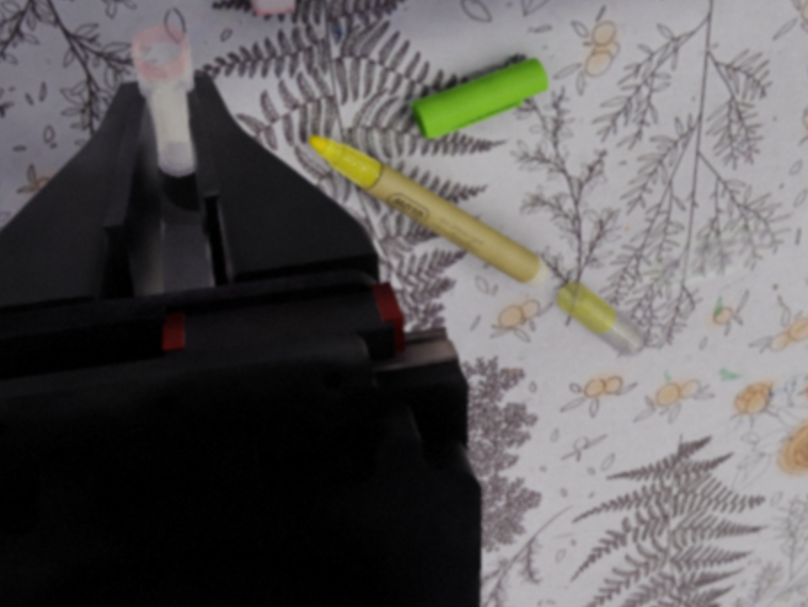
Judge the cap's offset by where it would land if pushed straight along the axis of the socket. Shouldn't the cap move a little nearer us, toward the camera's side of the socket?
Yes

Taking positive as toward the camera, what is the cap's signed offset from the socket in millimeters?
-6 mm

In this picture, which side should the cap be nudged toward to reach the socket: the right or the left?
It should be nudged toward the right.

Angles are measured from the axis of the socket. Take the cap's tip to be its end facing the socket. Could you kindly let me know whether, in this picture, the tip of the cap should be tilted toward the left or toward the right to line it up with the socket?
The tip should be tilted toward the left.

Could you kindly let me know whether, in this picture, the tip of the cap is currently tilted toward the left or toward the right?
The tip is tilted toward the right.

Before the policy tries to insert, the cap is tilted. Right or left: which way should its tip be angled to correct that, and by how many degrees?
Left, 10.6 degrees

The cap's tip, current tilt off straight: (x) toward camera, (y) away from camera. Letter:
y
